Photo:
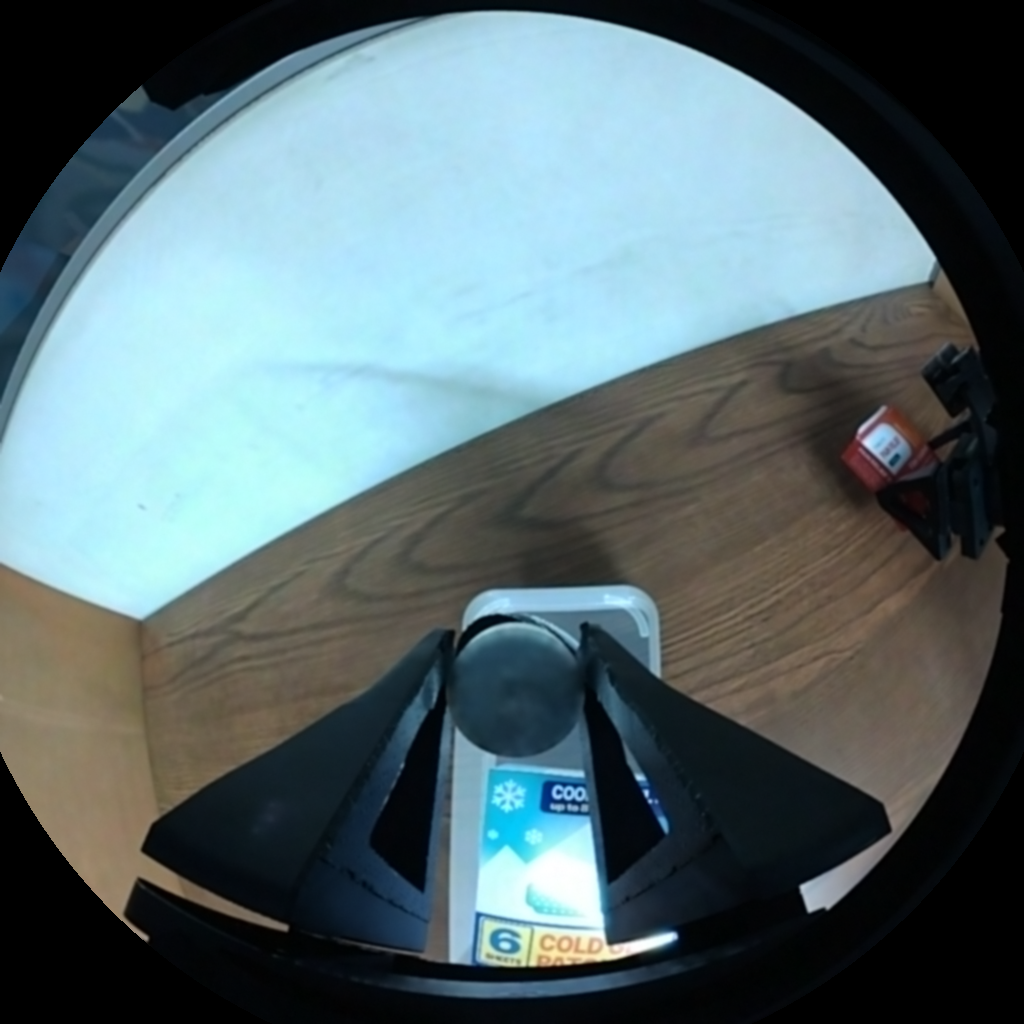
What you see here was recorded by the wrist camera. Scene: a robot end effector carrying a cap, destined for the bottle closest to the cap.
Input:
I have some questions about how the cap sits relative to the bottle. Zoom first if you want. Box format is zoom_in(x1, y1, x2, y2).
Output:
zoom_in(420, 520, 660, 760)
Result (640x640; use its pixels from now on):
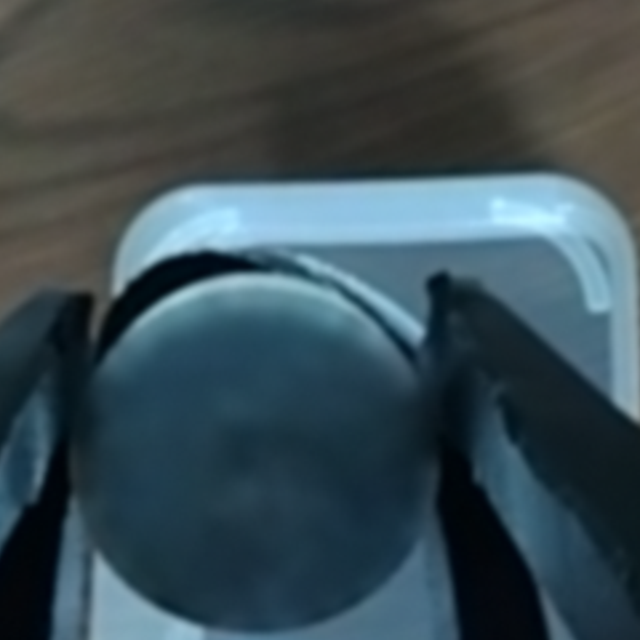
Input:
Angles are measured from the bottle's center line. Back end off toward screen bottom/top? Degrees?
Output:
Toward screen bottom, 10°
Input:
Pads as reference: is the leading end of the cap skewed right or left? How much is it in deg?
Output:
Right, 1°
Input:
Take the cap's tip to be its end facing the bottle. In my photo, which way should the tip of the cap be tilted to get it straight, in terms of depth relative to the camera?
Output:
Toward the camera
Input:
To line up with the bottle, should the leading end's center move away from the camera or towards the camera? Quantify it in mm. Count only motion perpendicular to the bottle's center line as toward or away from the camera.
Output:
Away, 9.1 mm
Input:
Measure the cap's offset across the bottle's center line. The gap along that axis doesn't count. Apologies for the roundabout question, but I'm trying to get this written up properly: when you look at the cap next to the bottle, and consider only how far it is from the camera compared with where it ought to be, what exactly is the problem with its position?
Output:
It's too close to the camera
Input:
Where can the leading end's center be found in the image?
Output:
[255, 433]
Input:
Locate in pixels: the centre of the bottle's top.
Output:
[199, 362]
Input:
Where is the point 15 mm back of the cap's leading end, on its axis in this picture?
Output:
[254, 470]
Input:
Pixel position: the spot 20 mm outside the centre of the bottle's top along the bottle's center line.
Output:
[129, 346]
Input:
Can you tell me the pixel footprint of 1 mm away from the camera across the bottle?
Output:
9.2
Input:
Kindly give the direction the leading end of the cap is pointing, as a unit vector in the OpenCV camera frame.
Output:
[0.01, 0.23, 0.97]
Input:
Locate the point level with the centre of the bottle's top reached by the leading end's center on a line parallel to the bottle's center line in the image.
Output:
[277, 432]
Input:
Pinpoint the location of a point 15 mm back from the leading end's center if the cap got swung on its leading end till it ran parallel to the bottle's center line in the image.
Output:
[207, 433]
